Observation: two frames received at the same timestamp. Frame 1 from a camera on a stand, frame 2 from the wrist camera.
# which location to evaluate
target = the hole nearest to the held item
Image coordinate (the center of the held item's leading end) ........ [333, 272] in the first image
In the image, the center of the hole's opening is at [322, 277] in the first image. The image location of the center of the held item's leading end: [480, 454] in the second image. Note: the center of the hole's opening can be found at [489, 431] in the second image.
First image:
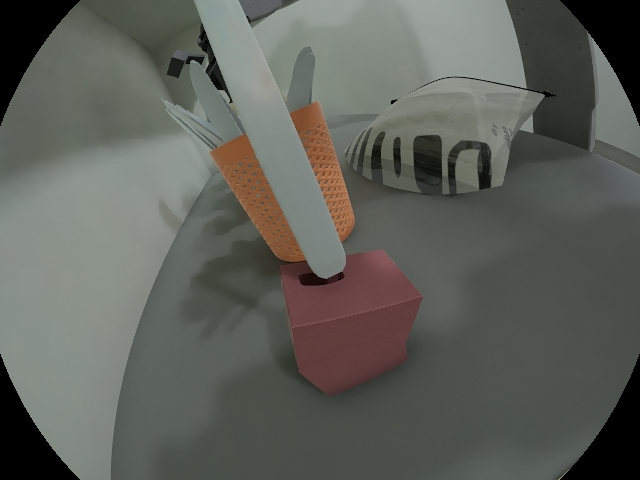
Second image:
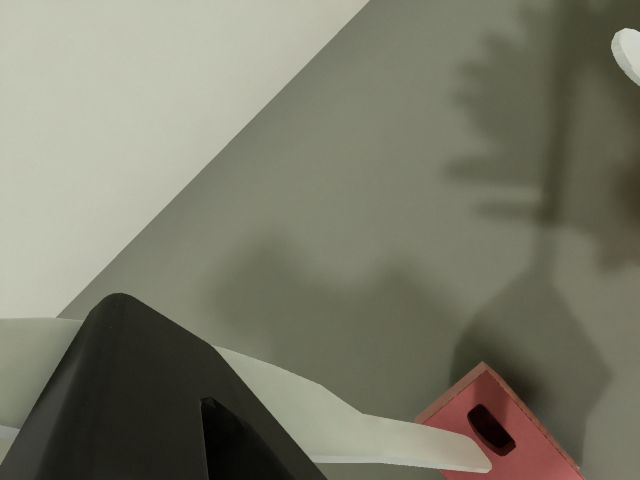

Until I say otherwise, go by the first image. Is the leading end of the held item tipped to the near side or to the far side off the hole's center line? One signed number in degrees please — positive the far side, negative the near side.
7

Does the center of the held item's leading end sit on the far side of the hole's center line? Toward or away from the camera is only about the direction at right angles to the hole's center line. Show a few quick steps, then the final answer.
Leading end at [333, 272], hole at [322, 277]
Gap along the axis ≈ 6.2 mm
Pushed straight in, it lands at [332, 287]
Its miss has a component of 9.4 px to the near side
Scale that way ≈ 1.86 px/mm
Offset = 9.4 / 1.86 = 5.1 mm
So: No

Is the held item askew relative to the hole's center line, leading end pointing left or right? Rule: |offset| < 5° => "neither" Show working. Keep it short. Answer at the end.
Leading end at [333, 272]
50 mm back along its center line: [265, 117]
If it were straight, that would be at [335, 103]
The difference has a component of 68.5 px left
At about 4.29 px/mm, that's 68.5 / 4.29 = 16.0 mm
Its tail end leans asin(16.0 / 50) = 19° that way, so its leading end points right
So: Right

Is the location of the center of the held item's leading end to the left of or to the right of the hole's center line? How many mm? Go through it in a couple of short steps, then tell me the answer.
Leading end at [333, 272], hole at [322, 277]
Gap along the axis ≈ 6.2 mm
Pushed straight in, it lands at [332, 287]
Its miss has a component of 10.6 px right
Scale that way ≈ 2.9 px/mm
Offset = 10.6 / 2.9 = 3.7 mm
So: Right, 3.7 mm

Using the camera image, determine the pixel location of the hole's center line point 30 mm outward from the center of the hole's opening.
[321, 196]

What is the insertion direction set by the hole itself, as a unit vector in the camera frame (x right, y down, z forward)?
[0.01, 0.87, 0.50]

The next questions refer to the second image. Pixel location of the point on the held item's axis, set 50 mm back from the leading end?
[432, 446]

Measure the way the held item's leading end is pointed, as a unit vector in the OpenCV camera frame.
[0.43, 0.33, 0.84]

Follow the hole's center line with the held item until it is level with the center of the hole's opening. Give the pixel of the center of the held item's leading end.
[479, 449]

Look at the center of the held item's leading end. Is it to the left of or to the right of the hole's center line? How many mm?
Left, 3.1 mm

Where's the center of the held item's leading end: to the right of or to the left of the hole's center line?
Left
